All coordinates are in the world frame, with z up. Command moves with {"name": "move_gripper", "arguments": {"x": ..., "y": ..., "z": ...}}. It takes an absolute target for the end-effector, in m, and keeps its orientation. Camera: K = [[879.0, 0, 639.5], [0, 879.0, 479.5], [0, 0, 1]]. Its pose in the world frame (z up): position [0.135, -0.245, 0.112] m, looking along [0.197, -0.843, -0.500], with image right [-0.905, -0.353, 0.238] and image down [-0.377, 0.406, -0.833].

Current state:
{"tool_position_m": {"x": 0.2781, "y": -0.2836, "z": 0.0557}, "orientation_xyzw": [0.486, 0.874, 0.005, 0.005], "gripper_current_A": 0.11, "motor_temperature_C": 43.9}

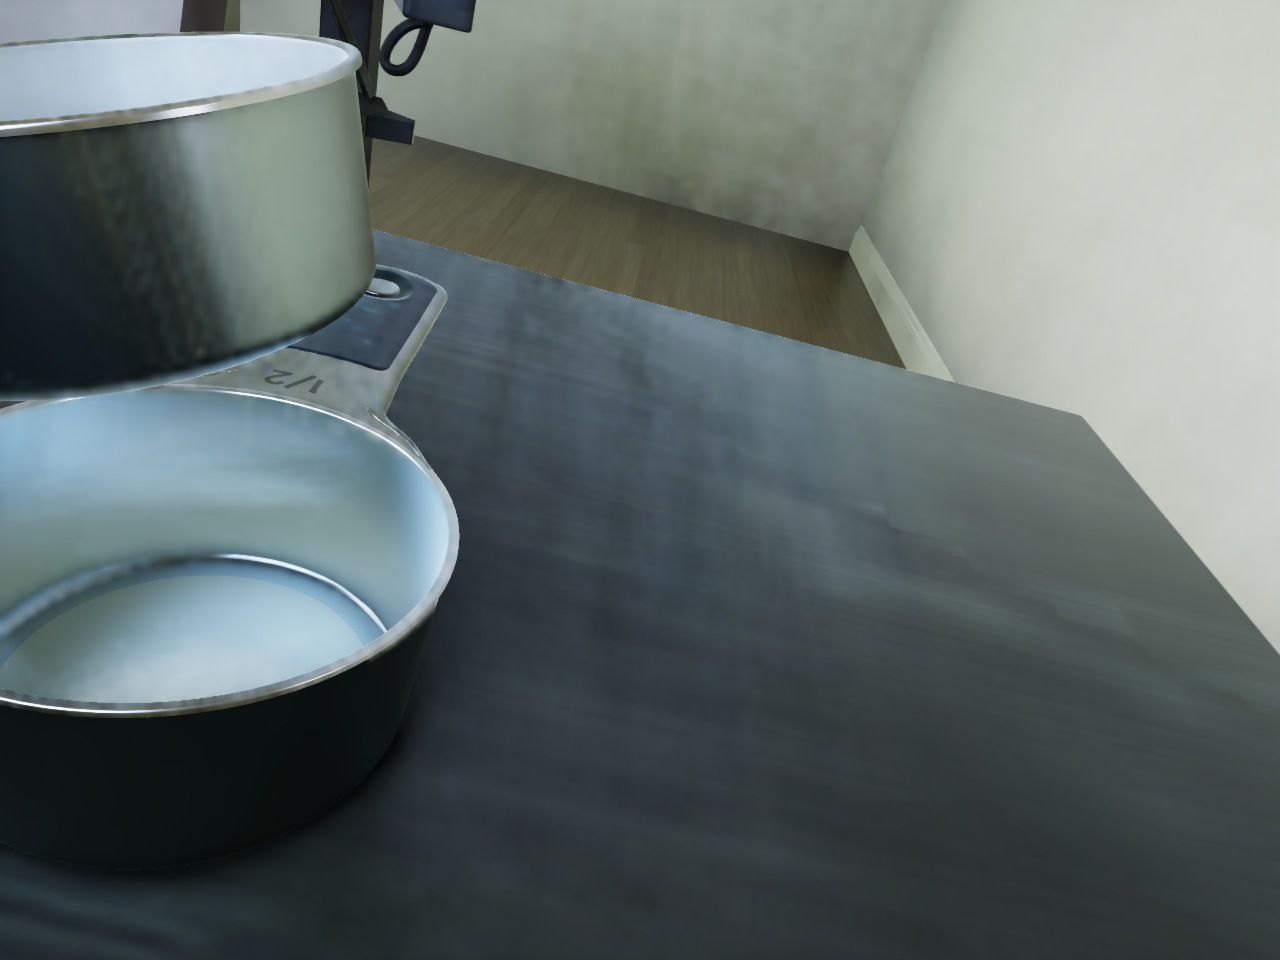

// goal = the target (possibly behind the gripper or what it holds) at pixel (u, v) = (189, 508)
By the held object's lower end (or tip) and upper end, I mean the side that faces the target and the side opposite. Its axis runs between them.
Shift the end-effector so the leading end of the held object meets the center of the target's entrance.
{"name": "move_gripper", "arguments": {"x": 0.2733, "y": -0.2840, "z": 0.0272}}
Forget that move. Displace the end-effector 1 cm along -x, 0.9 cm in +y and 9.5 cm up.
{"name": "move_gripper", "arguments": {"x": 0.2681, "y": -0.2746, "z": 0.1507}}
